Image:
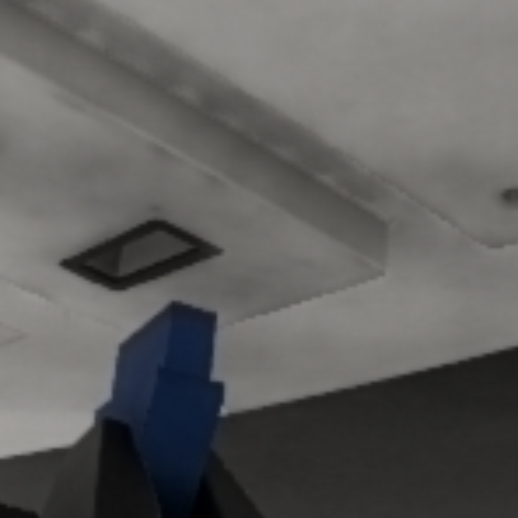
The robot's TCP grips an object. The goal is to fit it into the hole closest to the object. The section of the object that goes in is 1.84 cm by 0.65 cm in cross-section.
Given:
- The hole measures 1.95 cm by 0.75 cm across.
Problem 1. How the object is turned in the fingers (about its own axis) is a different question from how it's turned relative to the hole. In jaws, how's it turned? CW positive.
-7°

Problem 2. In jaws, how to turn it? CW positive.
+7°

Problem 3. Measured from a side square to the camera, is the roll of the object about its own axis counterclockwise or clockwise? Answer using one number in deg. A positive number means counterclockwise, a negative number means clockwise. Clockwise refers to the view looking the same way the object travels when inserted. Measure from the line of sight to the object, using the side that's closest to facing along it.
-22

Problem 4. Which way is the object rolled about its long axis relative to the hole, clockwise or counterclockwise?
Counterclockwise

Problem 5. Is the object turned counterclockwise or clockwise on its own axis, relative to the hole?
Counterclockwise

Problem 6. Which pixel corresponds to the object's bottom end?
(165, 330)

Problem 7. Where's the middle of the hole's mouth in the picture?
(136, 258)

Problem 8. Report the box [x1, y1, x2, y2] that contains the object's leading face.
[118, 300, 218, 356]

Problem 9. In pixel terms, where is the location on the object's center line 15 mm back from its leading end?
(152, 435)

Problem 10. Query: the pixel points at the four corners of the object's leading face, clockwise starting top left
(118, 345), (173, 300), (218, 313), (159, 356)

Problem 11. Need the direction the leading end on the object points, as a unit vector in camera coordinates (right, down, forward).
[0.15, -0.85, 0.51]

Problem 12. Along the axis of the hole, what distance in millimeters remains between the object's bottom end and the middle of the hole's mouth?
10.0 mm

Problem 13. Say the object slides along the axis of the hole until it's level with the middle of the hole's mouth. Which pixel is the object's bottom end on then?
(175, 264)

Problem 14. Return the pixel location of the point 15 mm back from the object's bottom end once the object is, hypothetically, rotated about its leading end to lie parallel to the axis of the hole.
(149, 436)
